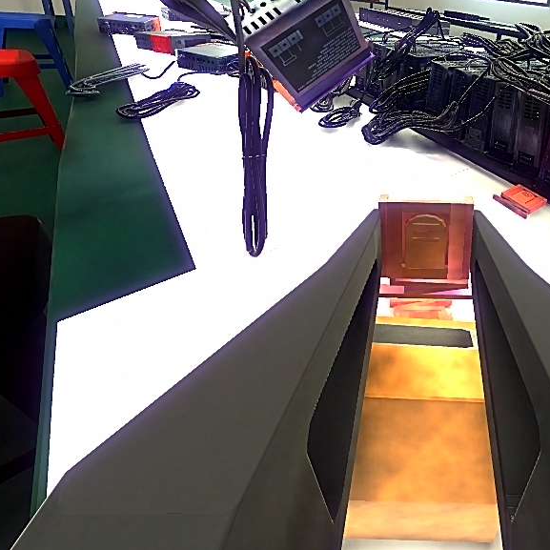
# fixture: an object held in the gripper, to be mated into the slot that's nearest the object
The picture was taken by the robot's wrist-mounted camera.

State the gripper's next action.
Tilt the object's tail end 4° right and 14° away from the camera, pivoting on its leading end. Turn it 2° counterclockwise, as seen from its tail end. Then guide it straight in.
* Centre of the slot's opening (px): [418, 335]
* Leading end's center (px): [424, 294]
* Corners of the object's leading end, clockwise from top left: [376, 288], [471, 290], [473, 299], [374, 298]
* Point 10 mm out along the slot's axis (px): [421, 306]
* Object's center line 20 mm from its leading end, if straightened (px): [430, 236]
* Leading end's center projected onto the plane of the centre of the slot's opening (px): [419, 335]
